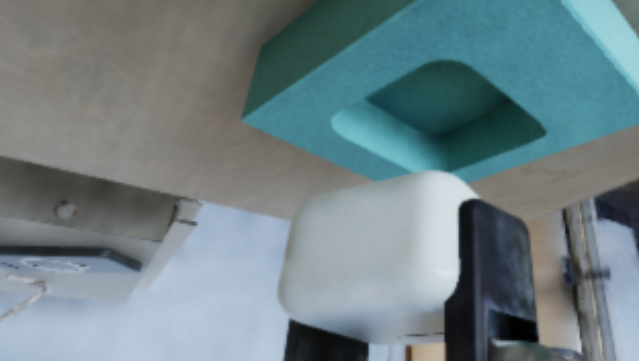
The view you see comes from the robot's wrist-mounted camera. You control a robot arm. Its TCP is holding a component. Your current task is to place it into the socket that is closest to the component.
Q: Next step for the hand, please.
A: Roll the component 13° anticlockwise, as seen from its back end. Move the component 7 mm to the right and 2 mm further from the camera. Then slide it straight in.
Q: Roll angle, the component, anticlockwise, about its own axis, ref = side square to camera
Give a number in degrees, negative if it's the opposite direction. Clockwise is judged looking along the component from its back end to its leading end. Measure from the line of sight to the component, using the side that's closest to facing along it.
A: 32
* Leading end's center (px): (410, 211)
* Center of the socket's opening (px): (437, 129)
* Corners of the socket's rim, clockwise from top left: (317, 124), (449, 49), (554, 133), (429, 180)
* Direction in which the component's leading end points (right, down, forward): [0.03, -0.83, 0.56]
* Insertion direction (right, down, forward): [0.02, -0.85, 0.53]
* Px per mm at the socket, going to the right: 3.4
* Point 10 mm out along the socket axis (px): (437, 159)
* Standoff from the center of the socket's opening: 27 mm
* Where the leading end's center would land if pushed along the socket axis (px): (413, 124)
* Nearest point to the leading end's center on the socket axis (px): (436, 215)
